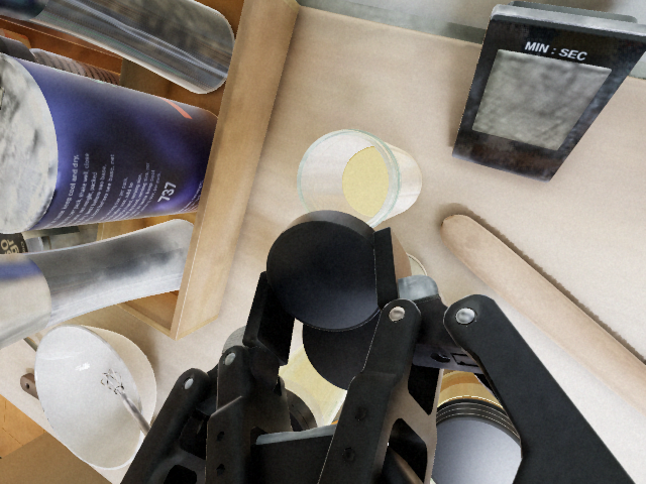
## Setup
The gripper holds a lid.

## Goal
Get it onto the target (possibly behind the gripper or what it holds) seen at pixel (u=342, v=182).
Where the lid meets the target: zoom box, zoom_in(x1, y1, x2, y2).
zoom_in(110, 70, 490, 450)
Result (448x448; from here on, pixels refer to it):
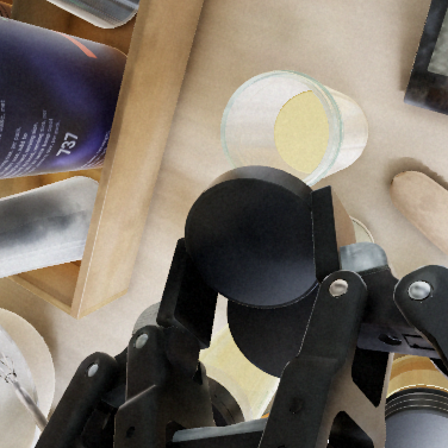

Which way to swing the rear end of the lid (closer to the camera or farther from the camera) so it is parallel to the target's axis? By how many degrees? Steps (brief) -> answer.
Leading end at [261, 231]
10 mm back along its center line: [254, 245]
If it were straight, that would be at [251, 237]
The difference has a component of 0.6 px closer to the camera
At about 2.66 px/mm, that's 0.6 / 2.66 = 0.2 mm
Its rear end leans asin(0.2 / 10) = 1° that way, so its leading end points farther from the camera
So: 1° farther

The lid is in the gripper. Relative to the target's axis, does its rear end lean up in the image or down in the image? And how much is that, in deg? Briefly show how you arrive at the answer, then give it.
Leading end at [261, 231]
10 mm back along its center line: [254, 245]
If it were straight, that would be at [251, 237]
The difference has a component of 8.1 px down in the image
At about 2.91 px/mm, that's 8.1 / 2.91 = 2.8 mm
Its rear end leans asin(2.8 / 10) = 16° that way, so its leading end points up in the image
So: 16° down

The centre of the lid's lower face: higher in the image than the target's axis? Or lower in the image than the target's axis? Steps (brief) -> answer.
Leading end at [261, 231], target at [273, 133]
Gap along the axis ≈ 13.9 mm
Pushed straight on, it lands at [273, 223]
Its miss has a component of 86.3 px down in the image
Scale that way ≈ 2.59 px/mm
Offset = 86.3 / 2.59 = 33.3 mm
So: Lower

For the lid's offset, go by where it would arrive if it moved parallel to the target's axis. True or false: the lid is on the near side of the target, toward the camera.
False

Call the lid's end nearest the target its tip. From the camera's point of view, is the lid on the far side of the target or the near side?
The far side

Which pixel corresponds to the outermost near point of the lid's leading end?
[328, 212]

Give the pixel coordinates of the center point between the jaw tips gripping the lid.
[262, 224]

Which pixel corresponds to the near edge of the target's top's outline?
[332, 111]

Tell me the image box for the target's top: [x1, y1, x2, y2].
[219, 70, 333, 193]

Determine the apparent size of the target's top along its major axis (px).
123

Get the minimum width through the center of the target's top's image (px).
114

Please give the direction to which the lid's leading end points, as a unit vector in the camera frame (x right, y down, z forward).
[0.25, -0.41, 0.88]

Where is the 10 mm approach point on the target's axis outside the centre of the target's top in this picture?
[264, 133]

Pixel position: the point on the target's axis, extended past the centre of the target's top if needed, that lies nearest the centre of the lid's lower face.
[261, 133]
